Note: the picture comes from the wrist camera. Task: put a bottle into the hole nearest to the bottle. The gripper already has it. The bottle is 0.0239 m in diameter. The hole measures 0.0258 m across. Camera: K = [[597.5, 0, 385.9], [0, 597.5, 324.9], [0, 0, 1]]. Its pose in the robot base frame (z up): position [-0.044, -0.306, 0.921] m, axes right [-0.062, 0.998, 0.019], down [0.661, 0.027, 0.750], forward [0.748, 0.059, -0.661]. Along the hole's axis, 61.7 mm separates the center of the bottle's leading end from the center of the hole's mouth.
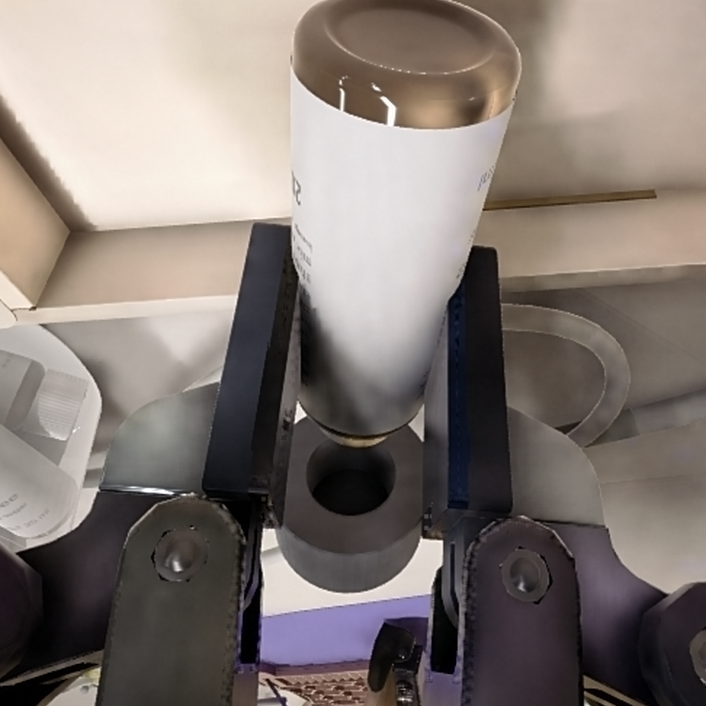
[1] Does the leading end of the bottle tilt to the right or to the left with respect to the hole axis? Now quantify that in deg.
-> left, 3°
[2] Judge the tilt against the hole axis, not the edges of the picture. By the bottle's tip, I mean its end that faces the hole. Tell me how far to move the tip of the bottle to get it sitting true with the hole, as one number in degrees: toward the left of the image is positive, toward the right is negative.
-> -3°
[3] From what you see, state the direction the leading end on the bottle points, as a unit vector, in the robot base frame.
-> [1.00, -0.05, -0.01]
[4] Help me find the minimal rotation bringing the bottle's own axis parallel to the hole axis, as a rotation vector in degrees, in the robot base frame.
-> [0, -1, 3]
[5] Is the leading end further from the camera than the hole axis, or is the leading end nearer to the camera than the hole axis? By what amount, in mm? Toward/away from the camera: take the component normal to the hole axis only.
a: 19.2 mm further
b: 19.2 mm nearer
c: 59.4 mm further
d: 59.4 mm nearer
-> b
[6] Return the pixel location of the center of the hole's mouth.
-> (351, 472)
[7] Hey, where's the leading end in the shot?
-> (356, 409)
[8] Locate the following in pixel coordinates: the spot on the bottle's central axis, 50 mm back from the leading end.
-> (387, 192)
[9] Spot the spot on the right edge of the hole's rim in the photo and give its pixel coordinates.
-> (396, 473)
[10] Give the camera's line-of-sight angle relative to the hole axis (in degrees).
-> 28°
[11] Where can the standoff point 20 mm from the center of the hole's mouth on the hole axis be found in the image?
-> (352, 436)
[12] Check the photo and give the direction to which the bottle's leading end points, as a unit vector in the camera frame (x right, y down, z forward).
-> [-0.11, 0.65, 0.75]
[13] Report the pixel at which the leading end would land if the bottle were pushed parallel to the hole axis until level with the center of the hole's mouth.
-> (350, 538)
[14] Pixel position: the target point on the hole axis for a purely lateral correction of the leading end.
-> (356, 332)
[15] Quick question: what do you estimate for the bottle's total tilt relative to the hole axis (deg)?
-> 3°
